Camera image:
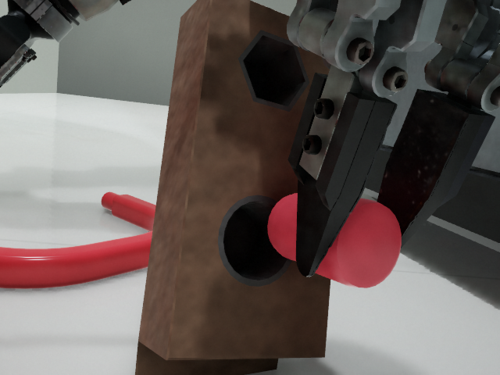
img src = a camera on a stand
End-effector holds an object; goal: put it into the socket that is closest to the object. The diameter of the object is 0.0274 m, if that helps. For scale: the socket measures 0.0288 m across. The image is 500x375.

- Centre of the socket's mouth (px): (258, 240)
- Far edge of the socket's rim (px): (291, 240)
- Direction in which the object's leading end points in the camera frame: [-0.49, -0.08, 0.87]
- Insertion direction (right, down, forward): [-0.50, 0.08, 0.86]
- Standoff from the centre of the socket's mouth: 3.3 mm
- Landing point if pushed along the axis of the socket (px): (289, 225)
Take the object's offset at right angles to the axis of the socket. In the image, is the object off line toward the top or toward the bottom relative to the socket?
Toward the top
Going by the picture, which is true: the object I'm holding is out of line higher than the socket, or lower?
higher
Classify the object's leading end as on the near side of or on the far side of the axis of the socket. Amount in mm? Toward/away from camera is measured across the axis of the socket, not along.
Far side, 13.5 mm
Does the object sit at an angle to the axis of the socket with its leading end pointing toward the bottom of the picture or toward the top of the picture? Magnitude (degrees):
Up, 9 degrees
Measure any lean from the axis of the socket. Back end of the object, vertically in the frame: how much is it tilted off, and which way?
9°, down
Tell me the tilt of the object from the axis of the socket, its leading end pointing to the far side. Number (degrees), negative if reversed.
0
